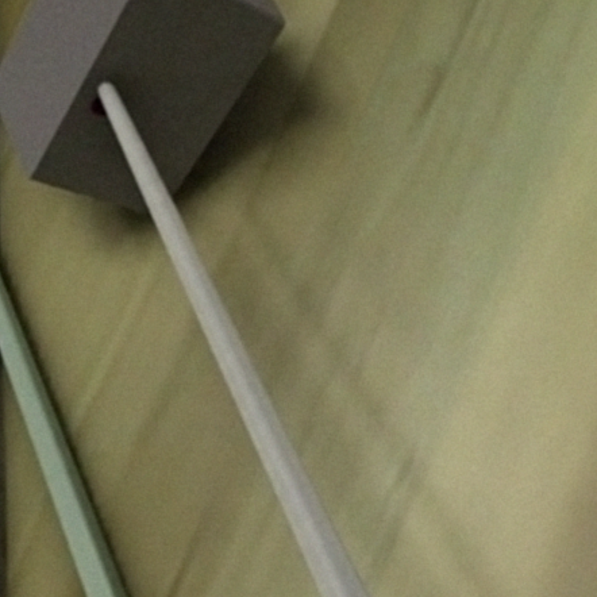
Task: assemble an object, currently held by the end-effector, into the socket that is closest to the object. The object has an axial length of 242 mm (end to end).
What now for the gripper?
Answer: Tilt the object's tail end 9.7 degrees further from the camera, pivoting on its leading end. Shift the object 2.5 mm to the left and 5.5 mm further from the camera. Then push it straight in.
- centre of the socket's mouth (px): (102, 106)
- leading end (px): (105, 88)
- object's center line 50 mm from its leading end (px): (169, 222)
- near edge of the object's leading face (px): (102, 80)
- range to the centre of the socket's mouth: 29.9 cm
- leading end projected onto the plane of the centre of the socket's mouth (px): (103, 84)
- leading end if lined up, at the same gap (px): (104, 110)
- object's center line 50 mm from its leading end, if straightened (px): (181, 250)
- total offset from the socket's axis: 6.0 mm
